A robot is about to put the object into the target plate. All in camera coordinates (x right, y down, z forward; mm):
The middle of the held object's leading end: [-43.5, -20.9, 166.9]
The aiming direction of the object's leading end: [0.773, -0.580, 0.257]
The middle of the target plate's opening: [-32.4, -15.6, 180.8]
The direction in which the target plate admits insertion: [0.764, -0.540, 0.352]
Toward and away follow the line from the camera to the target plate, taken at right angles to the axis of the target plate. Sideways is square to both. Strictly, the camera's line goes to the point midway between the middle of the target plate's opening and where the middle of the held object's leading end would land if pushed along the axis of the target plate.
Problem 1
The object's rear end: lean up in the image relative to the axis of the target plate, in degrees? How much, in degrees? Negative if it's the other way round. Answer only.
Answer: -3
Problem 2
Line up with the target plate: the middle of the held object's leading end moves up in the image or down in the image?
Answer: down
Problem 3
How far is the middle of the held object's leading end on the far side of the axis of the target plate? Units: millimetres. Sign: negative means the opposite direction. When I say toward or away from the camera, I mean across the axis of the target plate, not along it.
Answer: -8.3
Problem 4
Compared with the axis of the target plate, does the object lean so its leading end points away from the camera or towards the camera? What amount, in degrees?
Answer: towards, 5 degrees
